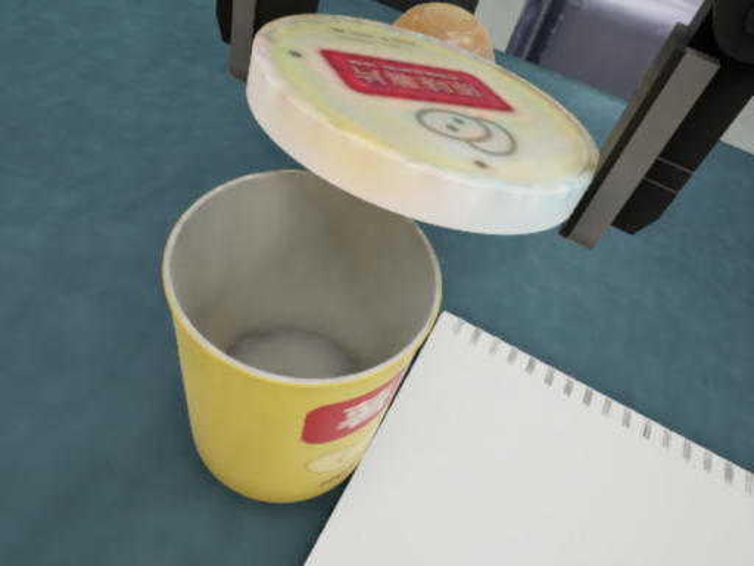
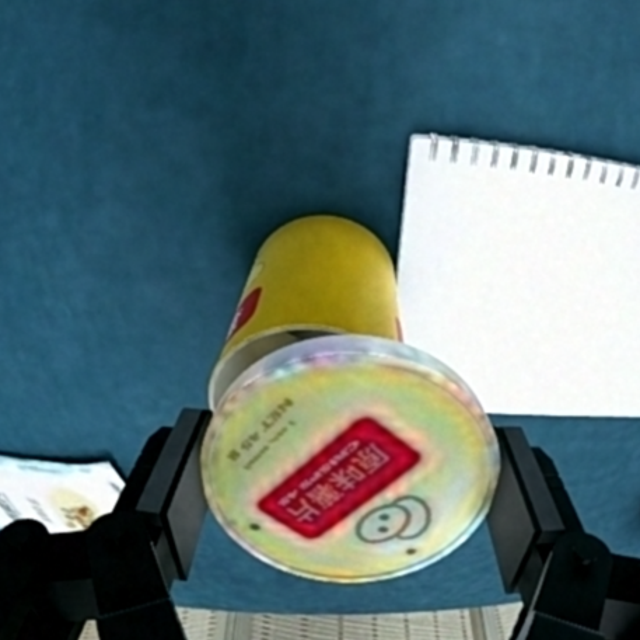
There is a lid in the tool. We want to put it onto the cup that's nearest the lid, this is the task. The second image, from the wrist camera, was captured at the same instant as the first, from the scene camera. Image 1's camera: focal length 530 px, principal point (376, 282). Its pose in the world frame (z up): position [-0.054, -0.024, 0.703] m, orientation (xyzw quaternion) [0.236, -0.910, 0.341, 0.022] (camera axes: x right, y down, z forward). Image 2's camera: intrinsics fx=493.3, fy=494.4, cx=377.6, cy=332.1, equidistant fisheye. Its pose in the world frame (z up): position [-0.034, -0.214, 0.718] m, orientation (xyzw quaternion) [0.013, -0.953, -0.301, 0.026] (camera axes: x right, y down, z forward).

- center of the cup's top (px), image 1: (310, 260)
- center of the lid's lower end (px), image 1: (419, 128)
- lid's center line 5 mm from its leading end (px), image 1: (428, 105)
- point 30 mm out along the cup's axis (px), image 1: (325, 164)
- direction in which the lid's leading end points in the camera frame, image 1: [-0.29, 0.72, 0.63]
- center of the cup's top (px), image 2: (310, 412)
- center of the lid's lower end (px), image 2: (350, 466)
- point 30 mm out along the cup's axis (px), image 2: (304, 486)
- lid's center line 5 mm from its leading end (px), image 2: (350, 479)
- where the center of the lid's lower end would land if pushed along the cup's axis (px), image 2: (350, 373)
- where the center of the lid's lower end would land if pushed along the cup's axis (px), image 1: (383, 243)
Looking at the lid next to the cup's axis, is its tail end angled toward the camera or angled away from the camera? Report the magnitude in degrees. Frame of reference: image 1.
away, 10.9°
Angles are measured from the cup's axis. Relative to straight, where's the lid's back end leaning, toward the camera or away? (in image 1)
It's leaning away from the camera.
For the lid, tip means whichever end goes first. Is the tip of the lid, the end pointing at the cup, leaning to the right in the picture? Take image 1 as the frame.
No
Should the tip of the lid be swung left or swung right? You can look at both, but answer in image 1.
It should be swung right.
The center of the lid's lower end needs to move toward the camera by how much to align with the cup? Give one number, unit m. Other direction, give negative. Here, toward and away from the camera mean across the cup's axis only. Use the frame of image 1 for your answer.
+0.012
